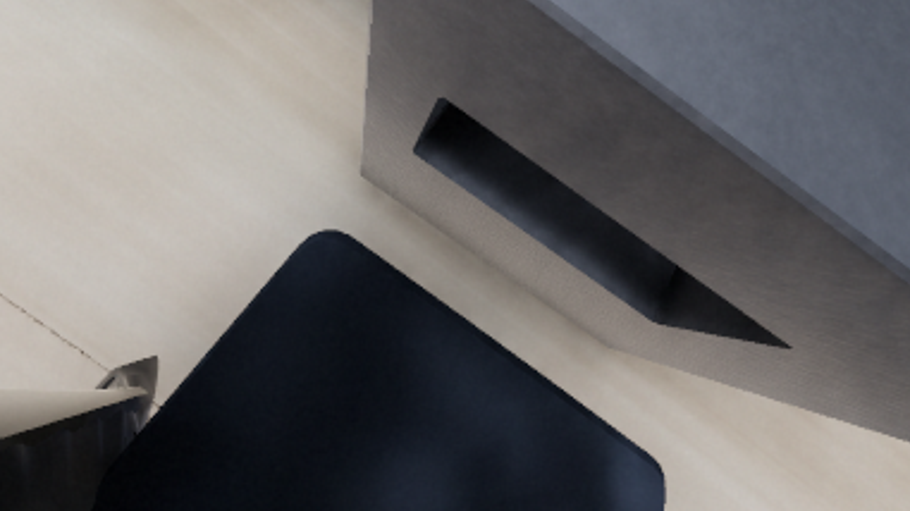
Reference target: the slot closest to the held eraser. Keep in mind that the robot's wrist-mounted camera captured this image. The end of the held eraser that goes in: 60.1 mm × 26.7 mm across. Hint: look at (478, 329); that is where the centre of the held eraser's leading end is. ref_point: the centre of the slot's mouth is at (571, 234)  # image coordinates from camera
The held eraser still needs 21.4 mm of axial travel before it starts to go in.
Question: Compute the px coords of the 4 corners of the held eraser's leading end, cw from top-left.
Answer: (329, 220), (675, 469), (566, 394), (332, 225)
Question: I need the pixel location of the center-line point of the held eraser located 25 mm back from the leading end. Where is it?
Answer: (380, 490)
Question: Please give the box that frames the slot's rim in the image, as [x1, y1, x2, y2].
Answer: [411, 94, 796, 350]
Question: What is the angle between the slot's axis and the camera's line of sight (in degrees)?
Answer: 71 degrees
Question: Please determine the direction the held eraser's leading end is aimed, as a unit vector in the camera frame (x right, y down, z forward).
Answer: [0.56, -0.78, 0.29]
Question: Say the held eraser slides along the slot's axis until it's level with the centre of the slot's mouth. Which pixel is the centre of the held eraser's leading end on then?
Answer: (541, 216)
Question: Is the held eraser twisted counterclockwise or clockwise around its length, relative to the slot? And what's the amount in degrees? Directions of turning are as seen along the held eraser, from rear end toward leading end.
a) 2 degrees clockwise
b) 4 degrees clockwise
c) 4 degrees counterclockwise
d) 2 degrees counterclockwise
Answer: b
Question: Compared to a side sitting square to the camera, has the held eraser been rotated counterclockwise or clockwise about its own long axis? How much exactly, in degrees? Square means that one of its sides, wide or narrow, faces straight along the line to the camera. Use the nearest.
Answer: Clockwise, 23 degrees
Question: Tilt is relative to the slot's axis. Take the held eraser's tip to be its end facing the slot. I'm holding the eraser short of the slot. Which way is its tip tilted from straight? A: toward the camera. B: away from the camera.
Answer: A
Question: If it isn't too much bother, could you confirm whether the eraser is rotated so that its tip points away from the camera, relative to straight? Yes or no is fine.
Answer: No
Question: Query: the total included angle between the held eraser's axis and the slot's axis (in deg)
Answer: 3 degrees
